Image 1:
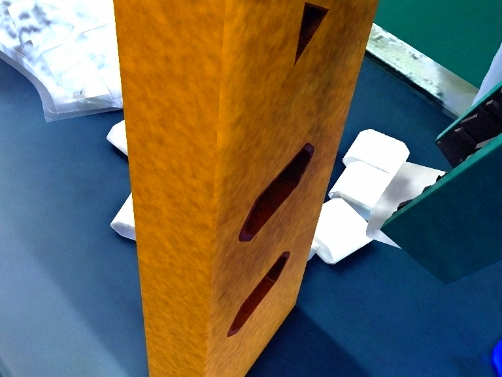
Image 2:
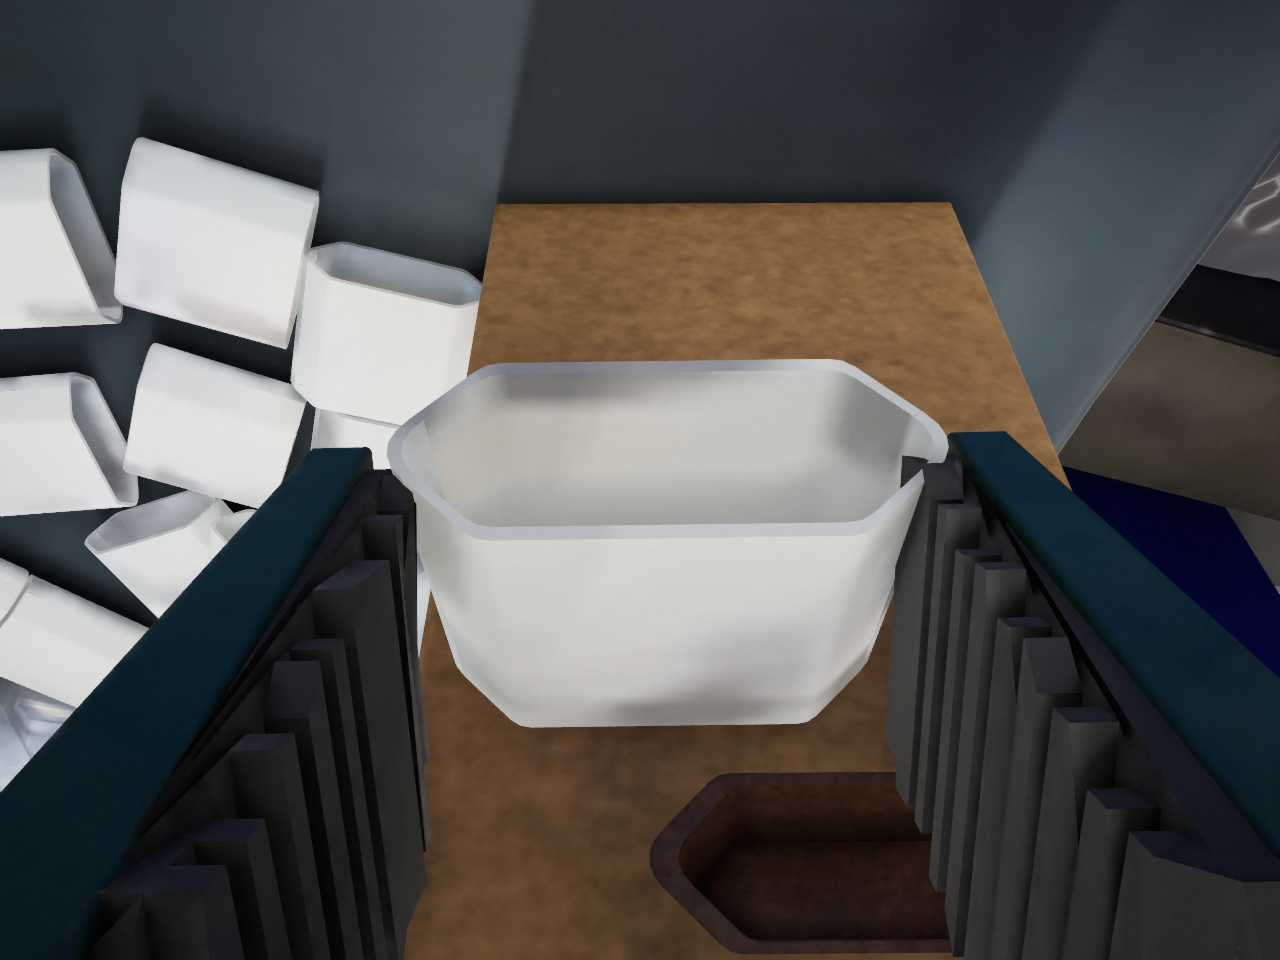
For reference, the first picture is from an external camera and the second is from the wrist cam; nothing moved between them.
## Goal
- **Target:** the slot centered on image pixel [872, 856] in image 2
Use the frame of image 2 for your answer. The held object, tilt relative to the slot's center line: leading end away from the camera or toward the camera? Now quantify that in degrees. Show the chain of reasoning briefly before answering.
If it were straight, the held object would be seen about 39° from end-on
It's seen about 25° from end-on
Its tail end leans 39 - 25 = 14° toward the camera, so its leading end points away from the camera
So: away, 14°
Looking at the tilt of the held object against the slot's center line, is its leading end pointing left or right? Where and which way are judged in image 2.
left
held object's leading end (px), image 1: [388, 198]
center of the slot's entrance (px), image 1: [279, 191]
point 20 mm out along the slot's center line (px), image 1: [335, 221]
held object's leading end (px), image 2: [661, 653]
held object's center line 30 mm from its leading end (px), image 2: [667, 455]
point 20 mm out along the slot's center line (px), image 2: [903, 740]
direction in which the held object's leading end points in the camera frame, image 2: [0.00, 0.55, 0.84]
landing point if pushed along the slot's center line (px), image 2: [658, 831]
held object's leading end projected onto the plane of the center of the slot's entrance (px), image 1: [311, 159]
